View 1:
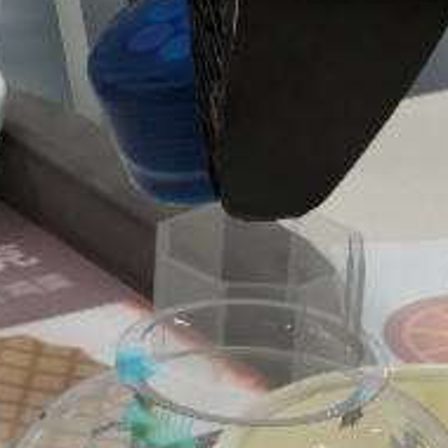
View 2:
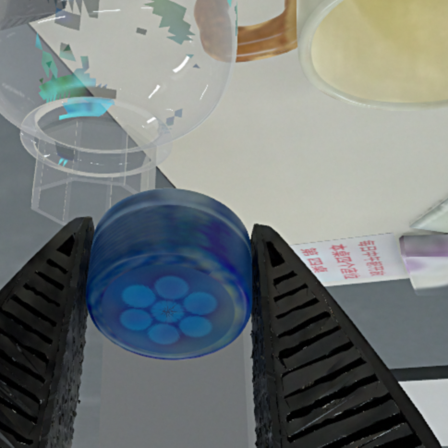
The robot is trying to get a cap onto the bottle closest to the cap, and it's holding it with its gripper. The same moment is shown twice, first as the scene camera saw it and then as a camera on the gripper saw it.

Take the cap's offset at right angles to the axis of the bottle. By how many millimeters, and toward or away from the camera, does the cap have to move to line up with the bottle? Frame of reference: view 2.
1.3 mm toward the camera.

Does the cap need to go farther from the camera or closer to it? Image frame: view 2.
Closer to the camera, by 1.3 mm.

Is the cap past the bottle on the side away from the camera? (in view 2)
Yes

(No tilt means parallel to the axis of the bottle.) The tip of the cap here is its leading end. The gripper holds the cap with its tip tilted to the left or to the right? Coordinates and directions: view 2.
The tip is tilted to the right.

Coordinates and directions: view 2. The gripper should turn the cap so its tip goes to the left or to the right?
So the tip goes to the left.

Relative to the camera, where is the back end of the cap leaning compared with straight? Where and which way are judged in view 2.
Toward the camera

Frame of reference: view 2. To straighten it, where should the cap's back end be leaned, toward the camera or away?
It should be leaned away from the camera.

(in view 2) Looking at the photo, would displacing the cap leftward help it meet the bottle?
Yes

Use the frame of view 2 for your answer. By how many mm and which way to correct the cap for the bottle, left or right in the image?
16.4 mm left
